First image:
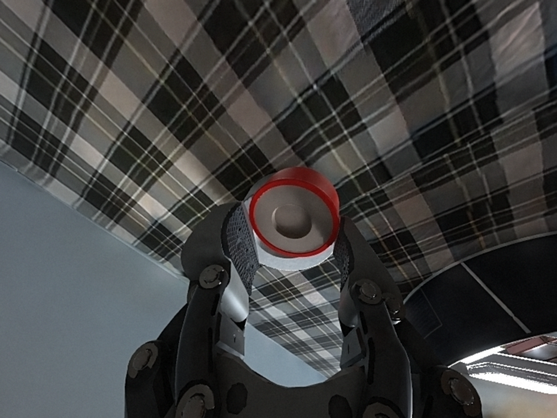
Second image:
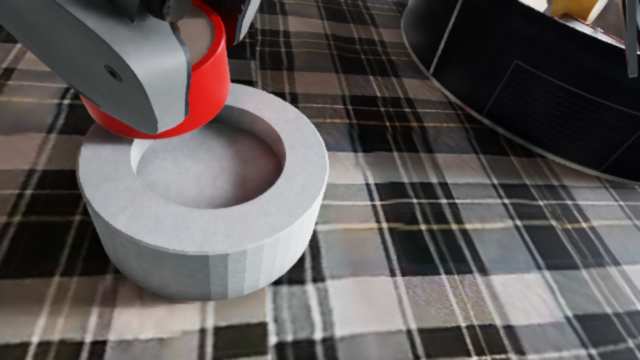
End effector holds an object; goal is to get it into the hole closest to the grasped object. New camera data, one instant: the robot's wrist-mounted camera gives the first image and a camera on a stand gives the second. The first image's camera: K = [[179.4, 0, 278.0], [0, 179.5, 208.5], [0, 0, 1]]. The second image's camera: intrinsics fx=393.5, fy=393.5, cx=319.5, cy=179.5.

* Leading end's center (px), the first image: (299, 203)
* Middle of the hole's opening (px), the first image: (285, 234)
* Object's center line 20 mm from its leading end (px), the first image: (292, 218)
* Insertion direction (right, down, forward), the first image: [0.13, -0.51, 0.85]
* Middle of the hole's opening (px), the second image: (212, 149)
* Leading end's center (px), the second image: (161, 89)
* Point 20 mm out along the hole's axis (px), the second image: (210, 104)
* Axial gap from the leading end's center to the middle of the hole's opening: 0.004 m
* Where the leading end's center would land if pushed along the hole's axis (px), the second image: (162, 99)
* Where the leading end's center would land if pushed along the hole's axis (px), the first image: (299, 200)
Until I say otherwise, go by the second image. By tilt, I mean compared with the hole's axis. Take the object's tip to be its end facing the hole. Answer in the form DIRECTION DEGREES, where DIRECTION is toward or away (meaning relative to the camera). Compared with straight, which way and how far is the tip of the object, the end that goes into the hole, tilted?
away 6
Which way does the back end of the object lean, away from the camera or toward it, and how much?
Toward the camera, 6 degrees.
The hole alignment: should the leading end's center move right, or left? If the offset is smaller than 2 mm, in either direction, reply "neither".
Right
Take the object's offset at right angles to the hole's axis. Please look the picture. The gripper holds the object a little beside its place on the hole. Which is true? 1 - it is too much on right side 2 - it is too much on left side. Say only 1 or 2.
2
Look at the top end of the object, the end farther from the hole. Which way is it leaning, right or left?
Left
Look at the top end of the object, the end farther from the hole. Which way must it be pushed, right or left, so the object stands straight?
Right
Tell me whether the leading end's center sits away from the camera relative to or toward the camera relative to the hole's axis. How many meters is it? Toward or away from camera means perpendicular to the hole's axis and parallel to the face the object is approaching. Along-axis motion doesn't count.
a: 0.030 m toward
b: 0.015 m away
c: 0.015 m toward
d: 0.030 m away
d
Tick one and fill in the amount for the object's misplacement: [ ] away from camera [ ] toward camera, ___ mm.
Away from camera, 30 mm
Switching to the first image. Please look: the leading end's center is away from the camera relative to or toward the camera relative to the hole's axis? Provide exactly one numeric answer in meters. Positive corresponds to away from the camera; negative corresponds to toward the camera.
-0.033
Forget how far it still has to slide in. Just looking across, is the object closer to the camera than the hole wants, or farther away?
closer
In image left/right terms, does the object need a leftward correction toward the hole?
Yes
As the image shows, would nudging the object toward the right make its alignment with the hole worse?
Yes
